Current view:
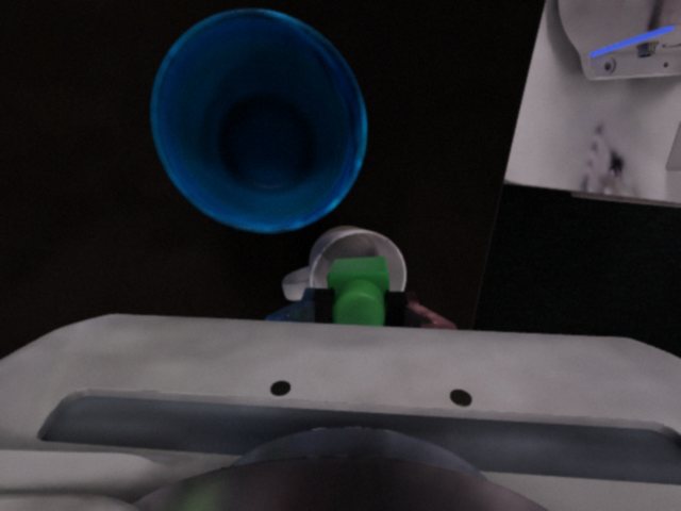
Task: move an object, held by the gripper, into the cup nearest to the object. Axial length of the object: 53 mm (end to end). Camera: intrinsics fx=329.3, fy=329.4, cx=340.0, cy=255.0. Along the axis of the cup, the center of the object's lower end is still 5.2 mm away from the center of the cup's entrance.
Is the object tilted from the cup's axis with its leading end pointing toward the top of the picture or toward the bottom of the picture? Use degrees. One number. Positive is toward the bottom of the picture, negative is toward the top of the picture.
+1
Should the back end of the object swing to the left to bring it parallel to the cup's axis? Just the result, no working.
no
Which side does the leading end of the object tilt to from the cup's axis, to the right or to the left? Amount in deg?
right, 16°
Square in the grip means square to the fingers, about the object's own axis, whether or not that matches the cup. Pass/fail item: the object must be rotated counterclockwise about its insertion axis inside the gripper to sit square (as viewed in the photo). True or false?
False
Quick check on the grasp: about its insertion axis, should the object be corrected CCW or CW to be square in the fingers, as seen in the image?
CW
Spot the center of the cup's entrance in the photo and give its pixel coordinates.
[358, 280]
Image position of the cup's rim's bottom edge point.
[358, 323]
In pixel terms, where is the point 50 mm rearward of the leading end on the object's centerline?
[358, 314]
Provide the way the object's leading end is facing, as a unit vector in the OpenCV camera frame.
[0.09, -0.23, 0.97]
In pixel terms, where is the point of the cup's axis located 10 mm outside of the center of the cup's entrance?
[362, 285]
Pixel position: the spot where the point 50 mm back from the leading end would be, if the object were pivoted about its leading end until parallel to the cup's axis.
[387, 316]
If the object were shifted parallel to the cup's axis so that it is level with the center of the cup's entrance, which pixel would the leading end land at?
[359, 279]
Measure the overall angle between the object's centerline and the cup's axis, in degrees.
16°
